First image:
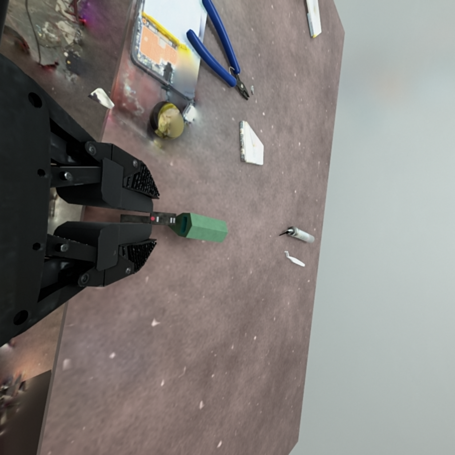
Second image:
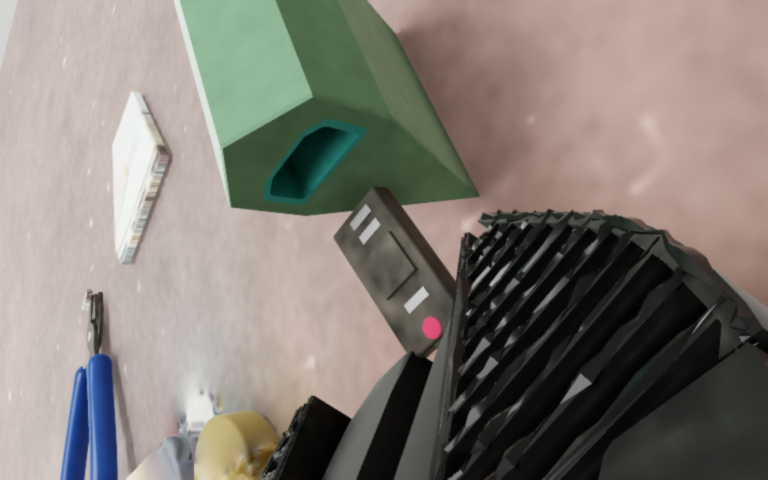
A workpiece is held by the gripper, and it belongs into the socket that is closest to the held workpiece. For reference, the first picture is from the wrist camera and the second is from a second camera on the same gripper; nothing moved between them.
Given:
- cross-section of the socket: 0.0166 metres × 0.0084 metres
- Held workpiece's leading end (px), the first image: [175, 219]
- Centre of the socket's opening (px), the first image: [184, 224]
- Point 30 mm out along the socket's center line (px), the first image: [156, 219]
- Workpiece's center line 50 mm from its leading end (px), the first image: [123, 215]
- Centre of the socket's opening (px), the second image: [308, 164]
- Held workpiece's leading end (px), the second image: [358, 211]
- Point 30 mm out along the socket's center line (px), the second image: [372, 340]
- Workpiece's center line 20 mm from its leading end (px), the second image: [423, 306]
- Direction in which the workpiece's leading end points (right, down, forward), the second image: [-0.52, -0.76, 0.39]
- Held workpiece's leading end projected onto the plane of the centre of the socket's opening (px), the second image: [350, 189]
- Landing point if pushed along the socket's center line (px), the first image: [179, 220]

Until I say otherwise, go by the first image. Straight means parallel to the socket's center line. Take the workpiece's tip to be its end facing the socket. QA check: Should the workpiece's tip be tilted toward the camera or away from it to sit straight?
The tip should be tilted 9° away from the camera.

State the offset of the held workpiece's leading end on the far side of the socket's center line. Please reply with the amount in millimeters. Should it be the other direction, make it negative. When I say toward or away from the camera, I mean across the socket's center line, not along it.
+11.5

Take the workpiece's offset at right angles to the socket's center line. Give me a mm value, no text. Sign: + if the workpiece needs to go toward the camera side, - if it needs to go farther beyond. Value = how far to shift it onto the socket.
11.5

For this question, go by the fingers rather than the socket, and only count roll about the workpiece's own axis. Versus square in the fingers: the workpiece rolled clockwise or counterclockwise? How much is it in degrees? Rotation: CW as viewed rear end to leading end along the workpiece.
Clockwise, 2°

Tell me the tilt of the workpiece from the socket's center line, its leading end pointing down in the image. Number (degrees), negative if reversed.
-7

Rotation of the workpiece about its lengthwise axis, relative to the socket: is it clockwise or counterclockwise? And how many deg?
Clockwise, 2°

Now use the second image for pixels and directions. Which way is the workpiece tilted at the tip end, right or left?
Left
